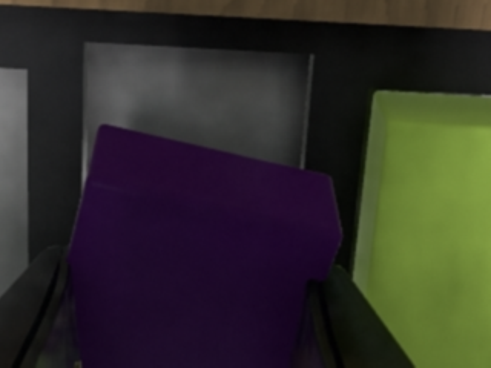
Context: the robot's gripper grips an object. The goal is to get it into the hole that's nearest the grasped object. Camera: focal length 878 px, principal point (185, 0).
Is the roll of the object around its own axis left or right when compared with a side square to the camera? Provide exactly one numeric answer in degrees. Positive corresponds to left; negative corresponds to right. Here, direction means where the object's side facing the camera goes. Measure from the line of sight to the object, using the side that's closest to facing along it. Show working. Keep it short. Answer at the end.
Across its leading end, its midline runs from (76, 214) to (298, 263)
Square to the camera, that would run from (74, 233) to (302, 245)
So it's rolled about 12° right
Answer: -12

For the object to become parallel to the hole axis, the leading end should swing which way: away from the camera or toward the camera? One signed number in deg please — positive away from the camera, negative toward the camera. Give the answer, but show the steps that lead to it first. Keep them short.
If it were straight, the object would be seen about 31° from end-on
It's seen about 39° from end-on
Its rear end leans 39 - 31 = 8° away from the camera, so its leading end points toward the camera
Answer: 8

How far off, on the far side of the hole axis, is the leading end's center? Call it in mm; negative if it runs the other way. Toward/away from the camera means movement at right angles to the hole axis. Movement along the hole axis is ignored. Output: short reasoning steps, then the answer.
Leading end at (188, 239), hole at (193, 153)
Gap along the axis ≈ 13.9 mm
Pushed straight in, it lands at (192, 184)
Its miss has a component of 31.1 px away from the camera
Scale that way ≈ 6.8 px/mm
Offset = 31.1 / 6.8 = 4.6 mm
Answer: 4.6

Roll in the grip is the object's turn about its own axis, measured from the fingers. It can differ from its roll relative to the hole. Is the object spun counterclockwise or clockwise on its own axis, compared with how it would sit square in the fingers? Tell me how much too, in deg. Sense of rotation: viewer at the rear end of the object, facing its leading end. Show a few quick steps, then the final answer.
Across its leading end, its midline runs from (76, 214) to (298, 263)
Square in the fingers, that would run from (74, 233) to (302, 245)
So it's rolled about 12° clockwise
Answer: clockwise, 12°

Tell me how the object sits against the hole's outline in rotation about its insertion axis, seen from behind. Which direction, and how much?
Clockwise, 12 degrees

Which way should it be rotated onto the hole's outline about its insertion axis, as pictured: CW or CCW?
CCW

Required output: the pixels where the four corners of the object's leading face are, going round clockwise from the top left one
(99, 119), (332, 173), (266, 345), (56, 300)

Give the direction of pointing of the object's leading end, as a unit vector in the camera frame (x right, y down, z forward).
[0.04, -0.41, 0.91]

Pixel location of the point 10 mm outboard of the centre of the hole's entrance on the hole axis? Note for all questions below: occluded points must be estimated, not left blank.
(190, 189)

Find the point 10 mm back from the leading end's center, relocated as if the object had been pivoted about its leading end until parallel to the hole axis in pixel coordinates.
(184, 288)

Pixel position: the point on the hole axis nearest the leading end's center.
(189, 205)
